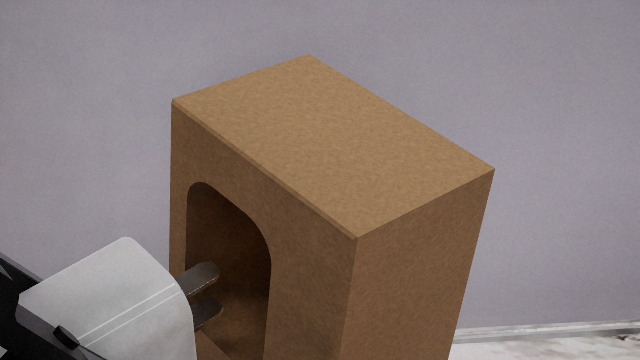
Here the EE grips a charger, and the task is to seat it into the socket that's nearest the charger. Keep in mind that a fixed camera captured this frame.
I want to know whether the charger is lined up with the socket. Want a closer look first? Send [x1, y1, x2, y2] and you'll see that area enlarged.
[0, 10, 350, 360]
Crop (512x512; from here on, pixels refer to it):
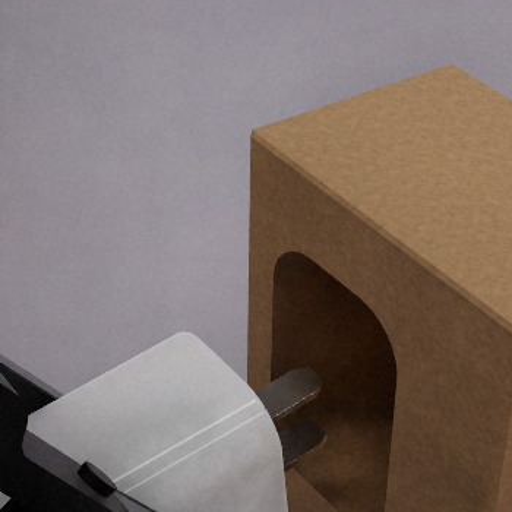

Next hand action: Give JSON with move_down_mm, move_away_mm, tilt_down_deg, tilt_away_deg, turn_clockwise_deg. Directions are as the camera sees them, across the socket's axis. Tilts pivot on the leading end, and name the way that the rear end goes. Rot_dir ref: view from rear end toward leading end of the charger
{"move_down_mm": -0.6, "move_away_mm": -2.0, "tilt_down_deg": -5, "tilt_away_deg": -6, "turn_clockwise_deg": -2}
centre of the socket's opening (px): (328, 393)
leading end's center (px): (318, 402)
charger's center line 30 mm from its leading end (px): (159, 500)
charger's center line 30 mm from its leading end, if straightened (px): (157, 481)
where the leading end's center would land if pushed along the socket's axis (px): (324, 399)
